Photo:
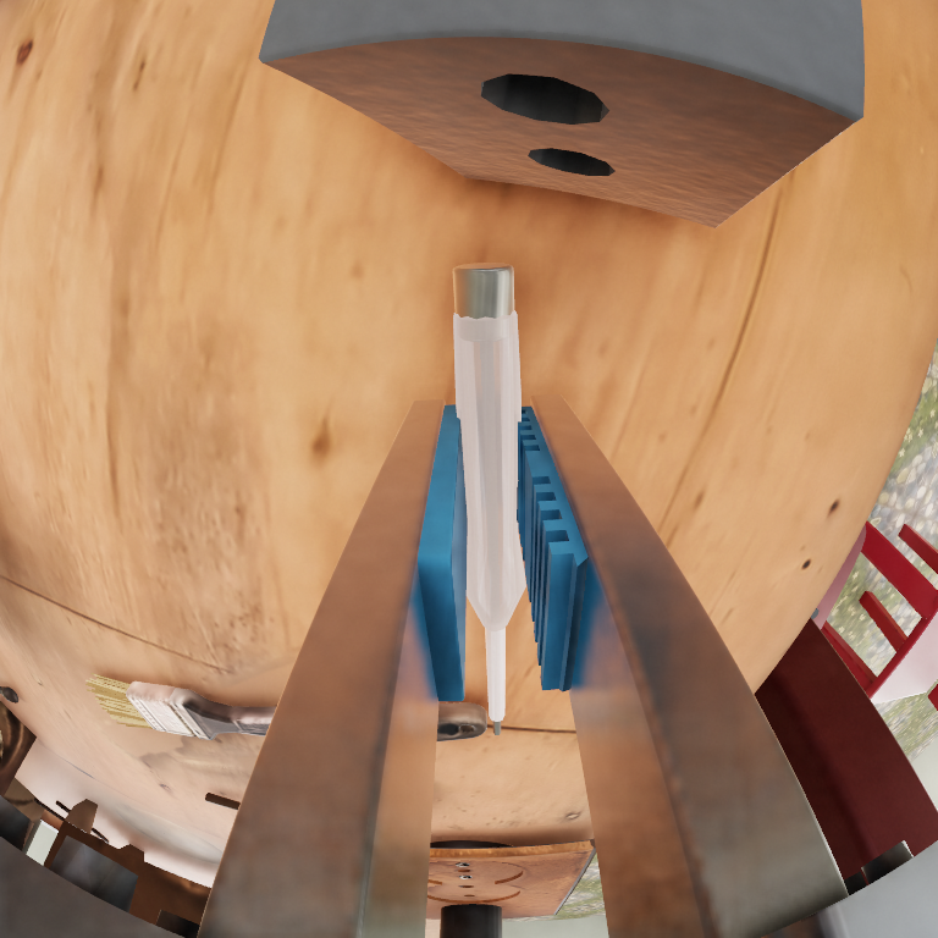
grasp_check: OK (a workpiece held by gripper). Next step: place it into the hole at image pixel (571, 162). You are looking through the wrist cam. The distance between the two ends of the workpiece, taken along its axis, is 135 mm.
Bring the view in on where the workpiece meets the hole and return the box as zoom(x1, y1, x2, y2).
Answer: zoom(280, 80, 730, 530)
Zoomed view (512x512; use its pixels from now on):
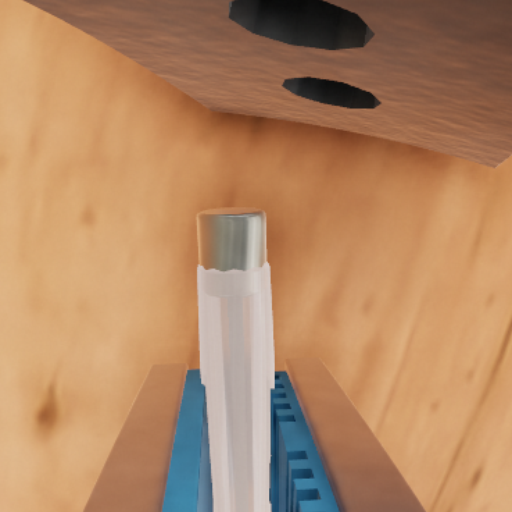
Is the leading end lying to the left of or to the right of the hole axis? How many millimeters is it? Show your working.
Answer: Leading end at [230, 210], hole at [331, 93]
Gap along the axis ≈ 18.5 mm
Pushed straight in, it lands at [255, 76]
Its miss has a component of 77.5 px left
Scale that way ≈ 7.8 px/mm
Offset = 77.5 / 7.8 = 9.9 mm
Answer: Left, 9.9 mm
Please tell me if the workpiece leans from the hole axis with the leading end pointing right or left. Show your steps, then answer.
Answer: Leading end at [230, 210]
30 mm back along its center line: [239, 413]
If it were straight, that would be at [193, 421]
The difference has a component of 42.3 px right
At about 6.79 px/mm, that's 42.3 / 6.79 = 6.2 mm
Its tail end leans asin(6.2 / 30) = 12° that way, so its leading end points left
Answer: Left
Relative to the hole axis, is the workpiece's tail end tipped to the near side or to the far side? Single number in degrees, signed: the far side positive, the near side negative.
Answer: 8
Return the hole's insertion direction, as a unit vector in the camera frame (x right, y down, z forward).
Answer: [0.17, -0.90, -0.41]
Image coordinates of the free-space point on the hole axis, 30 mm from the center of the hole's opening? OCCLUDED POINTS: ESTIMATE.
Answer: [288, 308]
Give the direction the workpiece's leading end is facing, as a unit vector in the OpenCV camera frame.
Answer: [-0.05, -0.85, -0.52]
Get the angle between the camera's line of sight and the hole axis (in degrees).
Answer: 75°
